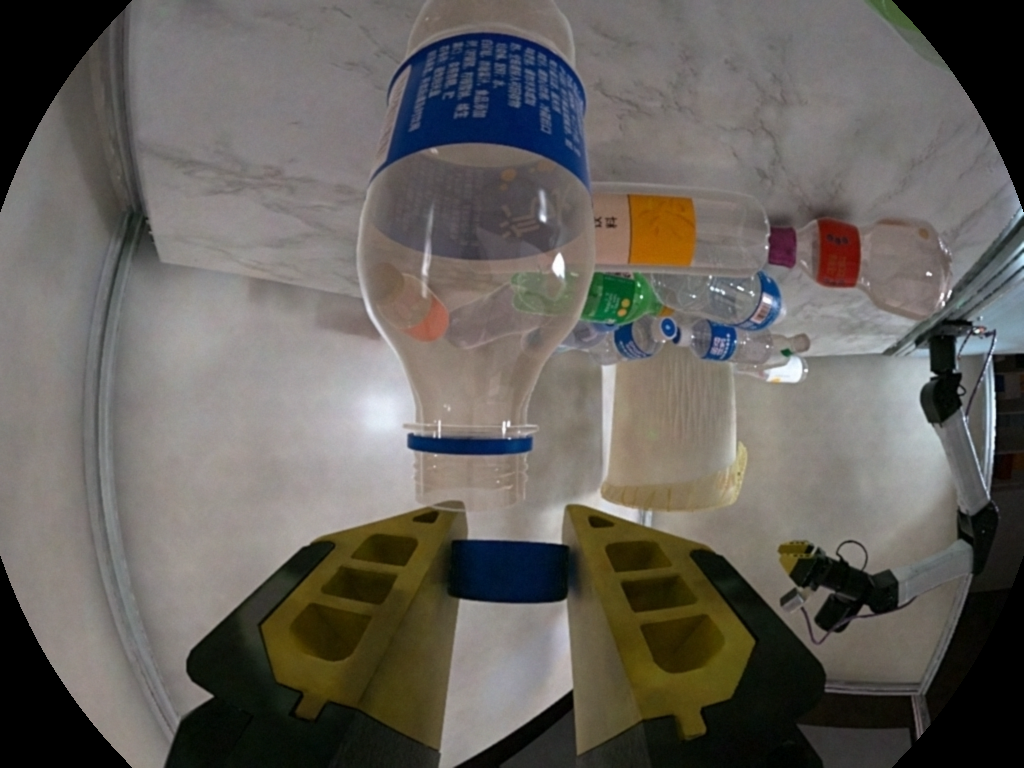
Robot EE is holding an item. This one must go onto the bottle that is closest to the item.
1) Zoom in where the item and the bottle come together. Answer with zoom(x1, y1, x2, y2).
zoom(350, 400, 660, 710)
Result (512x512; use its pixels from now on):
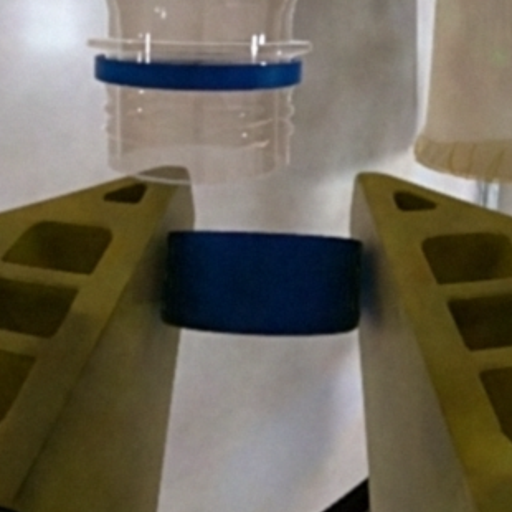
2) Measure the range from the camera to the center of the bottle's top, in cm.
8.6 cm
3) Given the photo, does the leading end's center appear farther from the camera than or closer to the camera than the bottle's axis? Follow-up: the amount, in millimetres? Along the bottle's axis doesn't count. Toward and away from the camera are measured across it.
1.2 mm closer
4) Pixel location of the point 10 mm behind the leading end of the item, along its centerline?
(258, 311)
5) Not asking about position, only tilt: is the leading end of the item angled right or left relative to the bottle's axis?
Right
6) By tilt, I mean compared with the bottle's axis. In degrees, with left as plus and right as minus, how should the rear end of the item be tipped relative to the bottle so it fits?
-2°
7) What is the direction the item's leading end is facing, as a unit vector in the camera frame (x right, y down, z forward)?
[0.04, -0.87, 0.50]
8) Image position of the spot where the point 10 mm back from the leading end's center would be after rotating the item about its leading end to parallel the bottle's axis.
(259, 304)
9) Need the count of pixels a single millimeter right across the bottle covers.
7.3
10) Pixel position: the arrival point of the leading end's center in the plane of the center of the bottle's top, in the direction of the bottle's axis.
(263, 166)
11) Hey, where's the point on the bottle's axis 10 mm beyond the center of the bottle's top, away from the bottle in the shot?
(196, 230)
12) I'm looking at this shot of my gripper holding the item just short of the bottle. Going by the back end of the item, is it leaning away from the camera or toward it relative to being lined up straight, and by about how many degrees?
Toward the camera, 25°
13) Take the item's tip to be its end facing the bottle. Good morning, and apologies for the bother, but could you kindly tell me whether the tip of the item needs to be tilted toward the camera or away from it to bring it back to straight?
Toward
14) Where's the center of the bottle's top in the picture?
(197, 162)
